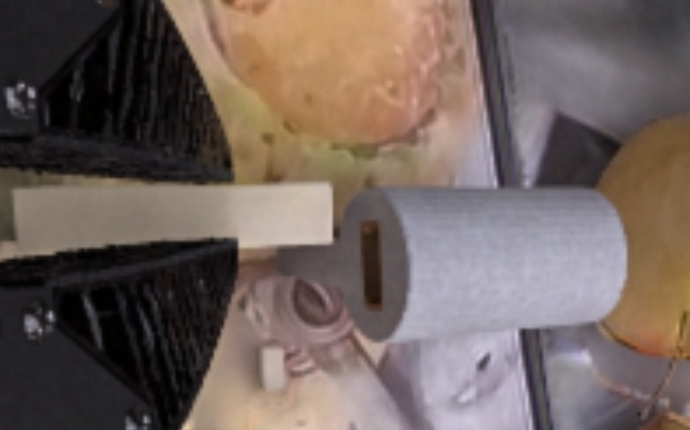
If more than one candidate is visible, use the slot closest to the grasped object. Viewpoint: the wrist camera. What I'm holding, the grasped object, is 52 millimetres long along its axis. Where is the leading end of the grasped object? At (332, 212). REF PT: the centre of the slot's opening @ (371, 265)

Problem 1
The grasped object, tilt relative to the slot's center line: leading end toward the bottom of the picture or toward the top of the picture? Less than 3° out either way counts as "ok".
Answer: ok
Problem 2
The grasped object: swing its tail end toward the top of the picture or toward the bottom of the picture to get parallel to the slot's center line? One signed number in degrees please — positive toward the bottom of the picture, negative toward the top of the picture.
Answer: 0
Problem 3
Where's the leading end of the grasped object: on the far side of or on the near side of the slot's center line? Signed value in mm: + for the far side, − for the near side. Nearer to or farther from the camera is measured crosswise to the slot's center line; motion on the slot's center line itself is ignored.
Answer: 2.3
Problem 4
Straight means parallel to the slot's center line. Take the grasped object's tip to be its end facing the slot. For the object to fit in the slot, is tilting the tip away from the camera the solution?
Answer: Yes
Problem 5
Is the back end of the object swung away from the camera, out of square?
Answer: Yes
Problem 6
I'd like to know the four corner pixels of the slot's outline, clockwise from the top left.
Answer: (361, 227), (378, 227), (382, 304), (364, 303)
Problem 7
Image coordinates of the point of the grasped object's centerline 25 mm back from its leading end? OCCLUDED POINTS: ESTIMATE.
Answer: (188, 215)
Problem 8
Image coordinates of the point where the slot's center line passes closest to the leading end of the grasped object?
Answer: (341, 267)
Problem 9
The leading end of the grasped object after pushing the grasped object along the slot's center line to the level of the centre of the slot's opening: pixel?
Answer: (362, 212)
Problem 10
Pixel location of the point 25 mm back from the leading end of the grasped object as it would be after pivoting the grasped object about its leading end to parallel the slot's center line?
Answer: (196, 214)
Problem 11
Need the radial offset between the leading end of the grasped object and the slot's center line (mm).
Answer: 10.5
